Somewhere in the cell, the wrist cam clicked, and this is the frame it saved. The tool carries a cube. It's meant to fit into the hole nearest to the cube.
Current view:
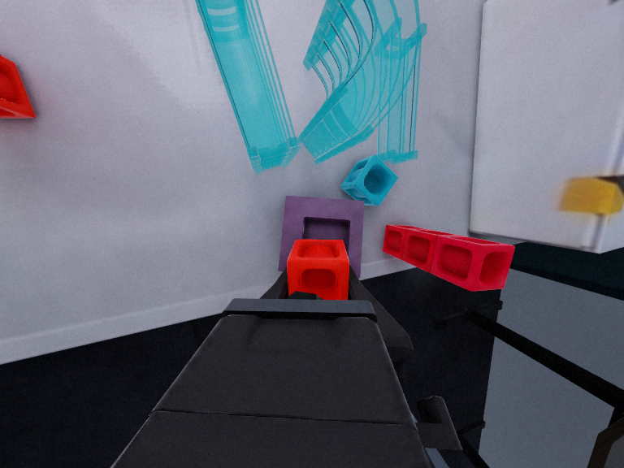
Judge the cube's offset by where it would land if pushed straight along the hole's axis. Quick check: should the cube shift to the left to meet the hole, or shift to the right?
It should shift to the right.

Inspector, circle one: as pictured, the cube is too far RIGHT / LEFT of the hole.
Left

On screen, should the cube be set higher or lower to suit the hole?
higher

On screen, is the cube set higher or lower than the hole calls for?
lower

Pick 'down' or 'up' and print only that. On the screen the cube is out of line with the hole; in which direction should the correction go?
up

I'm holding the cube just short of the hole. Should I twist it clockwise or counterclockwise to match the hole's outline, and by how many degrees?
Clockwise, 4 degrees.

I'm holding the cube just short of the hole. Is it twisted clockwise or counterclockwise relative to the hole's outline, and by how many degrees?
Counterclockwise, 4 degrees.

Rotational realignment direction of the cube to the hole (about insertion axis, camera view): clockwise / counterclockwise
clockwise

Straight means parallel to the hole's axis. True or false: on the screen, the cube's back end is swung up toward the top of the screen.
False

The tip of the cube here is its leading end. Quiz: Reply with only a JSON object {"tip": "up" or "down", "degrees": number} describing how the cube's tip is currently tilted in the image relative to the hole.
{"tip": "up", "degrees": 26}
